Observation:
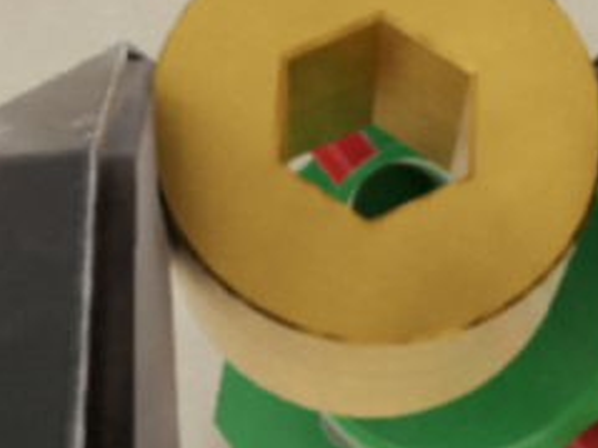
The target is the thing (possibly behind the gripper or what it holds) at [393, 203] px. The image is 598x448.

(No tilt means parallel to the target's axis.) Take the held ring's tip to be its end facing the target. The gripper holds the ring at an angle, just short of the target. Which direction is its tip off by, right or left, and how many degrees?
Left, 18 degrees

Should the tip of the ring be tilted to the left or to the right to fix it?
The tip should be tilted to the right.

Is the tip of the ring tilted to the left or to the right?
The tip is tilted to the left.

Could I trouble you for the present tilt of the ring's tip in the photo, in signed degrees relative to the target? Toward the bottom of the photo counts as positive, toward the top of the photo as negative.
-3°

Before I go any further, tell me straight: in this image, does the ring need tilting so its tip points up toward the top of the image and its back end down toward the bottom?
No

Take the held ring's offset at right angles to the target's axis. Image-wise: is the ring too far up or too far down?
Too far down
